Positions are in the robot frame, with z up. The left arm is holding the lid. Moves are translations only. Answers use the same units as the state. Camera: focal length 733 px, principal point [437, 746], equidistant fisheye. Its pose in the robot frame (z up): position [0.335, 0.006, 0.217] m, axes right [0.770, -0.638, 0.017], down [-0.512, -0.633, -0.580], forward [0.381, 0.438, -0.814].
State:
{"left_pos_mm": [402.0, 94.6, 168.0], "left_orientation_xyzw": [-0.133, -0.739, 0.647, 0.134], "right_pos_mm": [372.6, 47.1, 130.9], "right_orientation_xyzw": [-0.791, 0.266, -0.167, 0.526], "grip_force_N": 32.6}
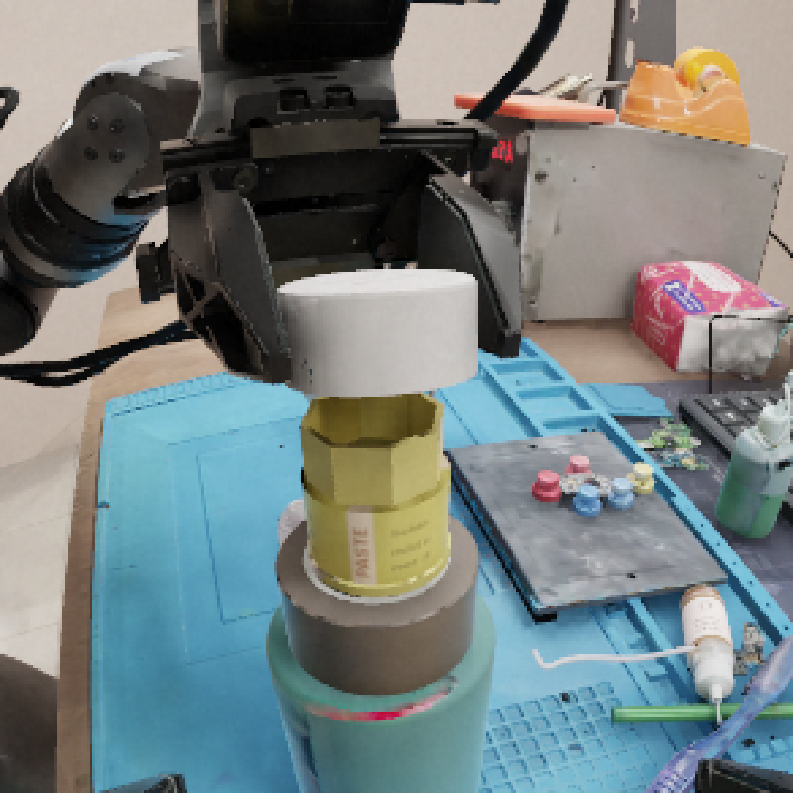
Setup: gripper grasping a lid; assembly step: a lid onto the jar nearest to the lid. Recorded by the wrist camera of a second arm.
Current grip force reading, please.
32.6 N
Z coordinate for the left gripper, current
168.0 mm
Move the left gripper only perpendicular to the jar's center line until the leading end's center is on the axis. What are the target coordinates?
[408.4, 106.8, 168.0]
